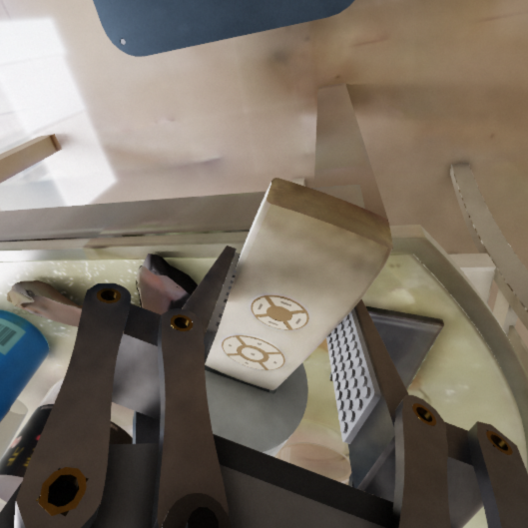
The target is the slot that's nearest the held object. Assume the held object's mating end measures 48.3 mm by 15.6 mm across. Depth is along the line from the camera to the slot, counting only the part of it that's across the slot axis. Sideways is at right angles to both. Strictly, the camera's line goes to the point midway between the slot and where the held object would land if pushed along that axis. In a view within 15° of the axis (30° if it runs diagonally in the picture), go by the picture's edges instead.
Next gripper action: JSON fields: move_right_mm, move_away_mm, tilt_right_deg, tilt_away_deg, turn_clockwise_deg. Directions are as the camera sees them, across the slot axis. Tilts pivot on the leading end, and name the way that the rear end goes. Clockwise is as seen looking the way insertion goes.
{"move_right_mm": 0.7, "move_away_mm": 1.7, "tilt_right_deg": -3, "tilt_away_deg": 6, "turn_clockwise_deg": -1}
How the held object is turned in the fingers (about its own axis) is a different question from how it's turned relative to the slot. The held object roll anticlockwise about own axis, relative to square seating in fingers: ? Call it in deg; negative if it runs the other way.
0
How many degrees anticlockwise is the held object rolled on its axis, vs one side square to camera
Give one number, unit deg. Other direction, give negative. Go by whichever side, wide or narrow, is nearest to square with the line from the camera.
16
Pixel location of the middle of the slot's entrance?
(239, 368)
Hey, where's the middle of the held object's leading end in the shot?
(238, 368)
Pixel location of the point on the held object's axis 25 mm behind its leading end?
(249, 349)
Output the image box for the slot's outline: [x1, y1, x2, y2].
[197, 344, 278, 395]
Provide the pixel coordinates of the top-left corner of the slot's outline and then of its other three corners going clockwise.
(205, 344), (278, 369), (275, 395), (197, 367)
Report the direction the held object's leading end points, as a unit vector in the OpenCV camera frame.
[-0.26, 0.71, 0.65]
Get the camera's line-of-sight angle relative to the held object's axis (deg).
26
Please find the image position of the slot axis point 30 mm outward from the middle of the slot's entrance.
(252, 340)
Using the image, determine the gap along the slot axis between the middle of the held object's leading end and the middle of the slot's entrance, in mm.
2.9
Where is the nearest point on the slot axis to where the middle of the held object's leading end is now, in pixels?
(240, 366)
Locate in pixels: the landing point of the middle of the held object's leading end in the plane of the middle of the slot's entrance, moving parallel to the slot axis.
(237, 370)
